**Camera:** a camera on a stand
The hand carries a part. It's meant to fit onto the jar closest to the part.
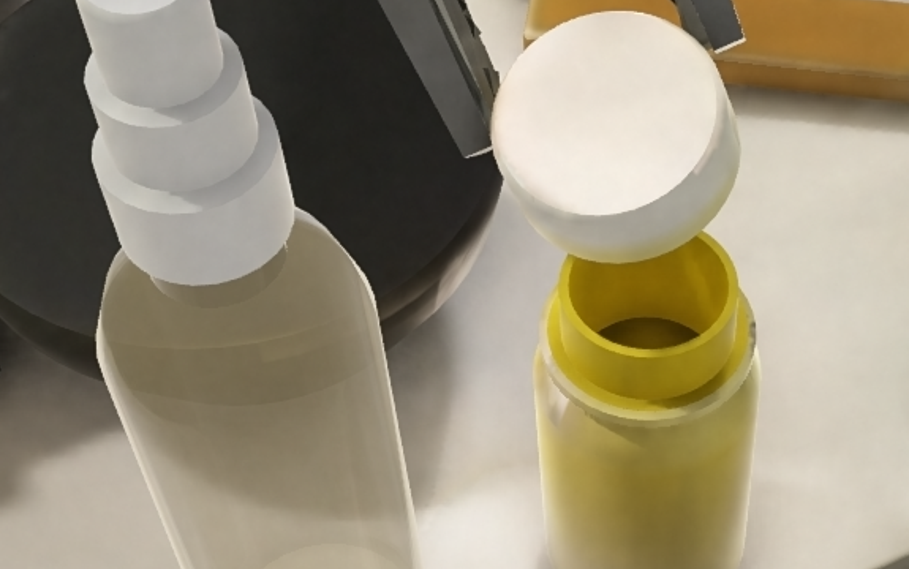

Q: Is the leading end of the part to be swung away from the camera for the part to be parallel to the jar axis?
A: no
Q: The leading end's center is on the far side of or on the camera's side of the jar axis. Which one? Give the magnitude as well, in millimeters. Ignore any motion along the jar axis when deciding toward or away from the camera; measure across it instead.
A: far side, 3.8 mm
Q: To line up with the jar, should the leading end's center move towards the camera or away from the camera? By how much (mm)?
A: towards, 3.8 mm
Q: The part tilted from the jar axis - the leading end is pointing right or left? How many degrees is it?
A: right, 11°
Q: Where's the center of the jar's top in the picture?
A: (648, 284)
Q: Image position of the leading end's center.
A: (627, 159)
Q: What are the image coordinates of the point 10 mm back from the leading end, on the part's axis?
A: (611, 125)
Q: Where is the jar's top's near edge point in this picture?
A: (648, 357)
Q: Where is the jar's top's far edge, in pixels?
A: (649, 215)
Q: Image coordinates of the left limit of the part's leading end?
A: (513, 168)
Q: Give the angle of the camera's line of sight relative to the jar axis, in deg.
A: 38°
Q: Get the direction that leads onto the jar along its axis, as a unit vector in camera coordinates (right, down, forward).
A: [-0.07, 0.55, 0.83]
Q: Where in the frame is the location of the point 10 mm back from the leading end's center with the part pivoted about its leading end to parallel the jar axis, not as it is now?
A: (627, 108)
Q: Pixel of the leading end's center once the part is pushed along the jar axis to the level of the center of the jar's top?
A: (627, 263)
